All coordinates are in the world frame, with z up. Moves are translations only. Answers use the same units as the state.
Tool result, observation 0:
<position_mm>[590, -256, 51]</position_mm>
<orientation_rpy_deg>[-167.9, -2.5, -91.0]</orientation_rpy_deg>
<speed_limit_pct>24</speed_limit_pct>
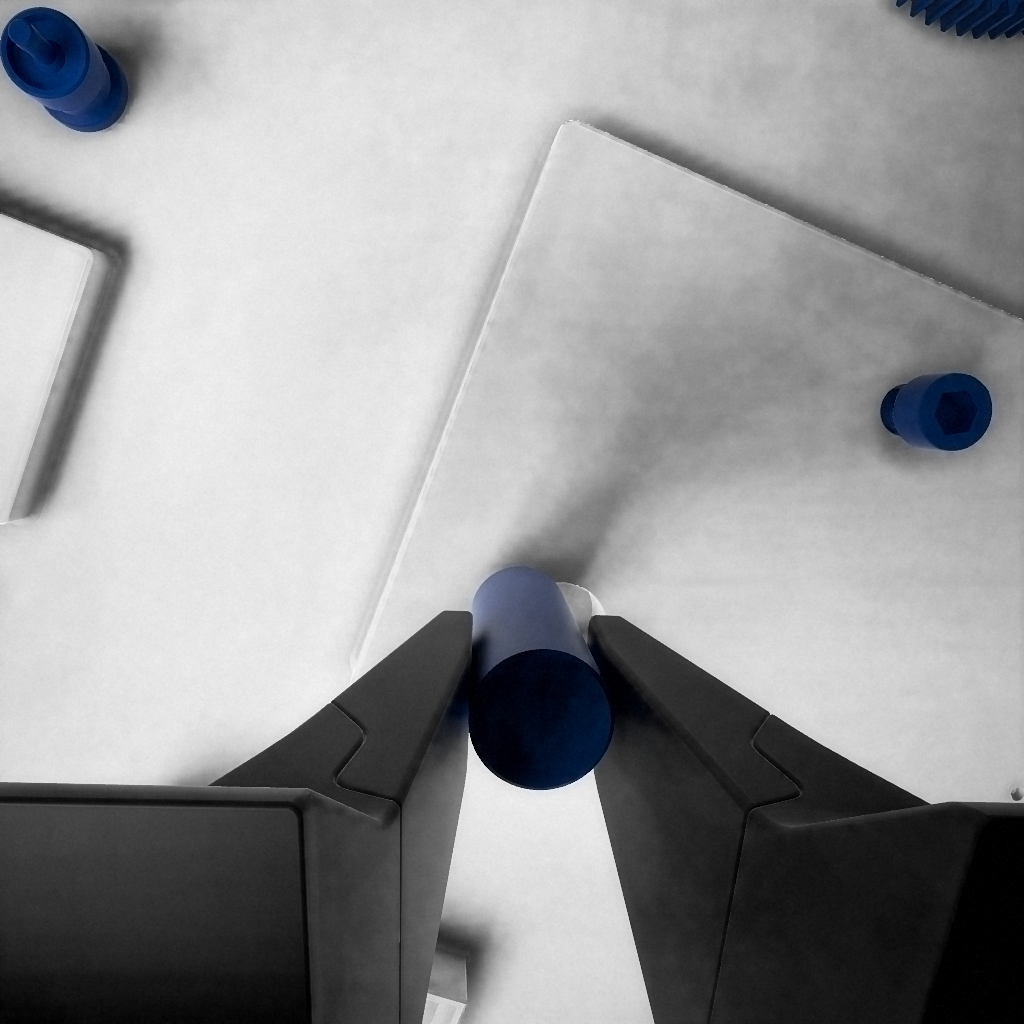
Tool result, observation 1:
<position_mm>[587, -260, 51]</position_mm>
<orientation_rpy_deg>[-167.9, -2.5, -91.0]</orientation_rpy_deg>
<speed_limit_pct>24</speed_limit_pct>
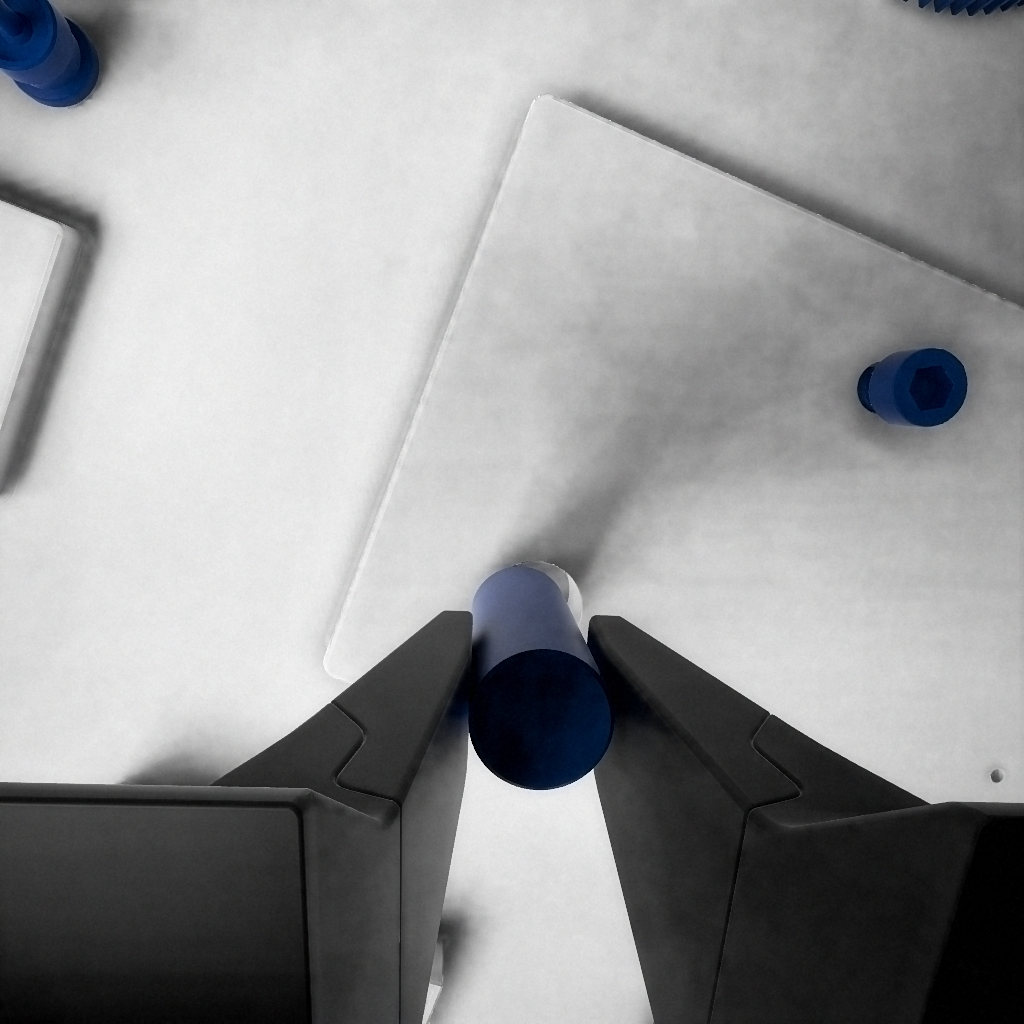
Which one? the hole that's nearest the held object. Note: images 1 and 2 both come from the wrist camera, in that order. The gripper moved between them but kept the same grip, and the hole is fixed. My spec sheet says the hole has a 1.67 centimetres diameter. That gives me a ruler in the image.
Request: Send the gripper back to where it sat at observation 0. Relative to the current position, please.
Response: [3, 4, 0]
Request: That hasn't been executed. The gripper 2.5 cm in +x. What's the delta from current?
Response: [25, 0, 0]
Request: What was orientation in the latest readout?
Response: [-167.9, -2.5, -91.0]
